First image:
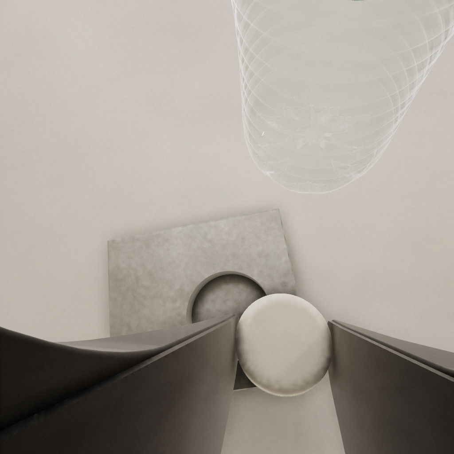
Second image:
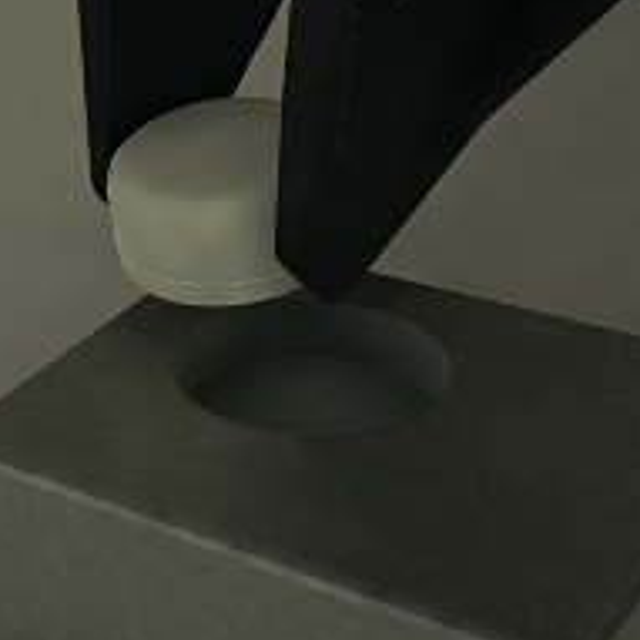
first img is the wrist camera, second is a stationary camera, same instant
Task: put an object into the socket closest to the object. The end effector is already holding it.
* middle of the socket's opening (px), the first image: (228, 314)
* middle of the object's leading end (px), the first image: (281, 345)
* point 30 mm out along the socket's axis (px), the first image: (213, 311)
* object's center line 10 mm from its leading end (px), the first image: (282, 340)
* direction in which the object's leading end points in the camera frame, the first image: [0.13, 0.47, 0.87]
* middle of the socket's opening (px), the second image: (307, 362)
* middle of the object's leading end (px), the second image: (235, 236)
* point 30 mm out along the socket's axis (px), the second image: (301, 115)
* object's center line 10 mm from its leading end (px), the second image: (221, 167)
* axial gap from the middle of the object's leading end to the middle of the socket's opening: 6.9 mm
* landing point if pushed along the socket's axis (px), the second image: (237, 287)
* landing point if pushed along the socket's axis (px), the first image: (281, 343)
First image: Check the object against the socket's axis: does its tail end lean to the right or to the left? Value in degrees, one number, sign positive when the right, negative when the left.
0
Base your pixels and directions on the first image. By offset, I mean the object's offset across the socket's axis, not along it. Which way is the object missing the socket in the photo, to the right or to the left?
It's missing it to the right.
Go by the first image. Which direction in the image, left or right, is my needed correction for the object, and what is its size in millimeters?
Left, 17.9 mm
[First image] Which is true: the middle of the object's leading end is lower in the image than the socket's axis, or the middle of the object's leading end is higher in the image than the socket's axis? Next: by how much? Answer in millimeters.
lower, 9.7 mm
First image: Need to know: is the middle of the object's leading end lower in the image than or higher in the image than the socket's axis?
lower
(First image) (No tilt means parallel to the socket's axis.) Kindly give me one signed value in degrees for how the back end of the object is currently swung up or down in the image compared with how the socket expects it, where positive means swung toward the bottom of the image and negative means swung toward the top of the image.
-11°
